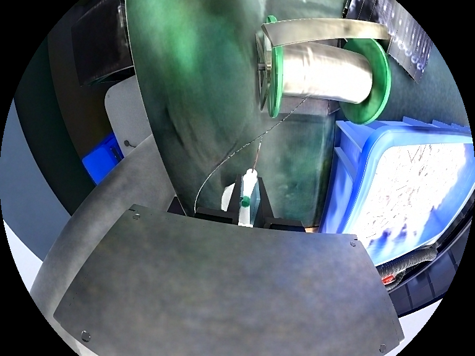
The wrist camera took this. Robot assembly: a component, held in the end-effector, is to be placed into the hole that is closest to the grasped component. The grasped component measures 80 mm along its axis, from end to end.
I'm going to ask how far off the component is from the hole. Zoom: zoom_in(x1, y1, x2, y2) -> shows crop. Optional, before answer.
zoom_in(200, 140, 300, 240)
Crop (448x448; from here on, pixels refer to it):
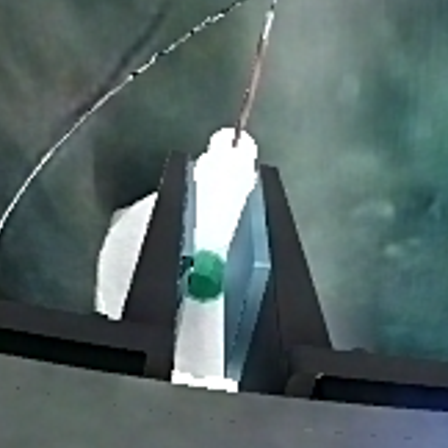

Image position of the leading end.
(208,231)

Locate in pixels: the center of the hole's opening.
(203,275)

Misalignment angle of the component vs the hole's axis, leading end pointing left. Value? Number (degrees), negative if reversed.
-1

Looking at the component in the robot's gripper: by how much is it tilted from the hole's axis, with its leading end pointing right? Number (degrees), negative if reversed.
1

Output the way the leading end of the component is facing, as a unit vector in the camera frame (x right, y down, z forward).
[-0.10, 0.55, 0.83]

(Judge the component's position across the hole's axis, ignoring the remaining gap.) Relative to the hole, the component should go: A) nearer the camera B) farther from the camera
B

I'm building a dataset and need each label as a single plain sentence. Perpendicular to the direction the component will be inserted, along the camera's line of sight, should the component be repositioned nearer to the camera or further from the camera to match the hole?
It should be repositioned further from the camera.

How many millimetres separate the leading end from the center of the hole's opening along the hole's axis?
26.9 mm

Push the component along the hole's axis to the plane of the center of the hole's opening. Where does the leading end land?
(192,277)

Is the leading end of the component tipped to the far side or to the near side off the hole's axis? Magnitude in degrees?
1° to the near side

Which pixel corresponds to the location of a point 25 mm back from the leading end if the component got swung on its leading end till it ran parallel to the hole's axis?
(226,175)
